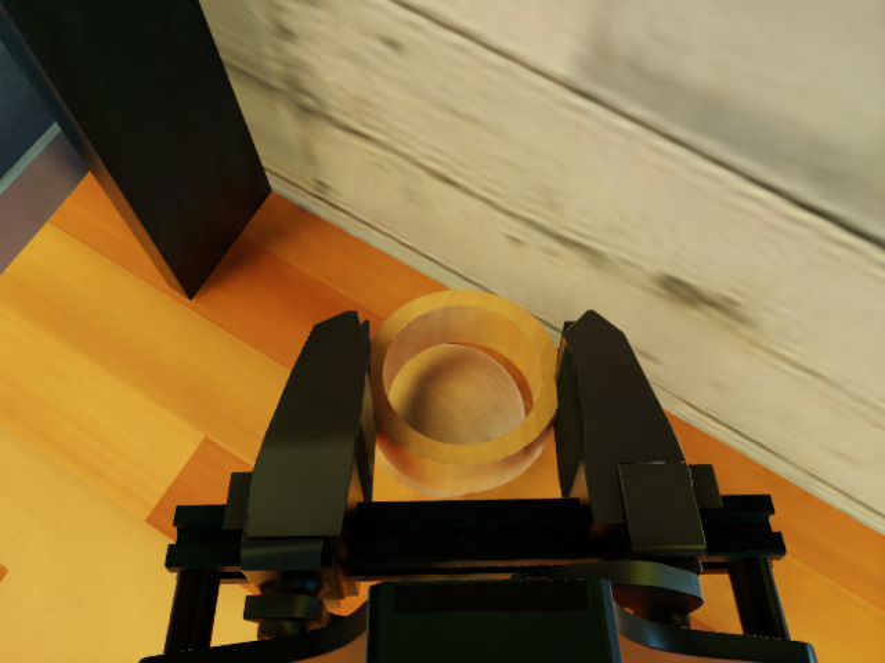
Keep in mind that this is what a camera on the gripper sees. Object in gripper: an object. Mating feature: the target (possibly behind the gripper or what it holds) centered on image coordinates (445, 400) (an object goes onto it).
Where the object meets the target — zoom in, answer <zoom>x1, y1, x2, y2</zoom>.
<zoom>350, 270, 600, 520</zoom>
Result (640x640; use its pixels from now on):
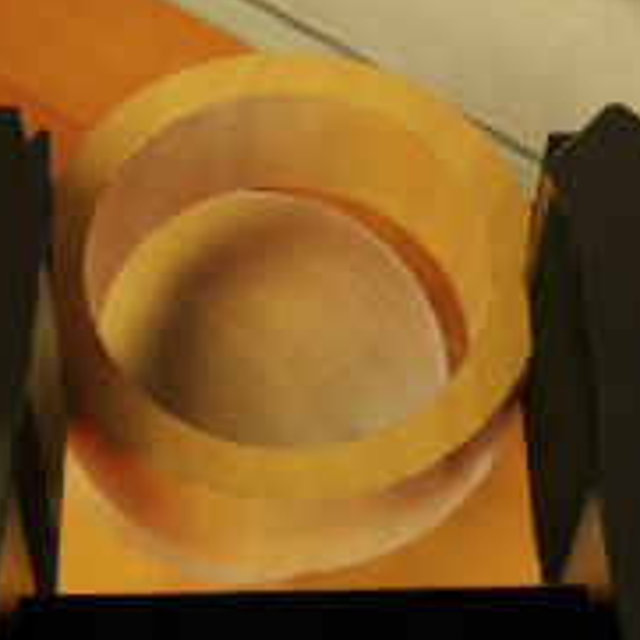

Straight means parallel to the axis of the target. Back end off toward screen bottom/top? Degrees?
Toward screen top, 13.4°

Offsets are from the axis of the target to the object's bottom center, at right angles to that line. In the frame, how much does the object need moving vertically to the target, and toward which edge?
5 mm, toward the top edge

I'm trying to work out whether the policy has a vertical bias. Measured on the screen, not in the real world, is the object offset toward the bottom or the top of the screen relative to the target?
Bottom

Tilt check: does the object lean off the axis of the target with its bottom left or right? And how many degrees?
Right, 0.8°

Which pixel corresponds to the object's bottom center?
(283, 346)

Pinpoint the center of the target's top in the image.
(244, 336)

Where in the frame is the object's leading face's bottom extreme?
(286, 574)

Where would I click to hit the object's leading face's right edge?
(519, 346)

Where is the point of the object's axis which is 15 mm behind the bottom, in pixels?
(287, 263)

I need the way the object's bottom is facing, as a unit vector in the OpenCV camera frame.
[0.00, 0.53, 0.85]

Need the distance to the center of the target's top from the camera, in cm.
18.7 cm

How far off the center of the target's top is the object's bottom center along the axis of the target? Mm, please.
Can't tell exactly from nearly end-on: roughly 13 to 32 mm. A side view would settle it.

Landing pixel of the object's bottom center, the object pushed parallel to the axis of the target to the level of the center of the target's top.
(276, 384)

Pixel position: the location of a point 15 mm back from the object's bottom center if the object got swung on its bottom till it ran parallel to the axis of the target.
(290, 304)
